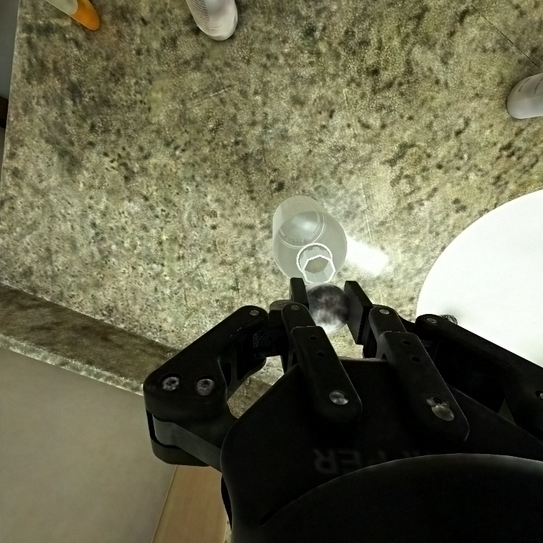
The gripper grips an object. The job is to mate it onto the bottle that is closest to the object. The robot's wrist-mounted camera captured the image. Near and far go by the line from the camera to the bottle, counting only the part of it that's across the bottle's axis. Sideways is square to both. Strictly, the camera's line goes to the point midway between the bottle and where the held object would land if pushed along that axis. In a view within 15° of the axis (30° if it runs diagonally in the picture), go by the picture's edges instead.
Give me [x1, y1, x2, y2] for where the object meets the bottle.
[230, 200, 380, 350]
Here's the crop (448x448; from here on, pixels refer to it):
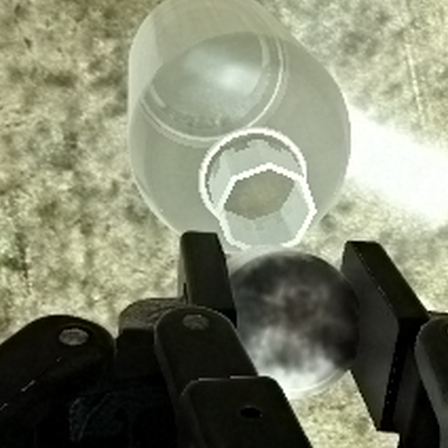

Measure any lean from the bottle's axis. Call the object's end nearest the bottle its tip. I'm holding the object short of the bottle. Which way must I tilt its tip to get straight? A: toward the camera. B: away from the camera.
A

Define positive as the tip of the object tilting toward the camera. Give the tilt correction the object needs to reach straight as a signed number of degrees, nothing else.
19.2

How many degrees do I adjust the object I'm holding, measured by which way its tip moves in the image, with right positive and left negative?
7.9°

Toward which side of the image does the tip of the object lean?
Left

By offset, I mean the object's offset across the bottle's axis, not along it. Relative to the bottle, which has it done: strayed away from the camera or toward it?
away

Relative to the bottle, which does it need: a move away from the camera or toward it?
toward
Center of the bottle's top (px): (265, 210)
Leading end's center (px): (269, 311)
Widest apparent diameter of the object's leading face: 135 px
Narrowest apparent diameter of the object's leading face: 133 px
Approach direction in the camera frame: [0.01, -0.37, 0.93]
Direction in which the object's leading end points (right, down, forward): [0.00, -0.01, 1.00]
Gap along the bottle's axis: 22.1 mm
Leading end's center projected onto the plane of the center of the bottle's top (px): (255, 267)
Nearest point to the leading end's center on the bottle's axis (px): (281, 249)
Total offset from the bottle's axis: 14.5 mm
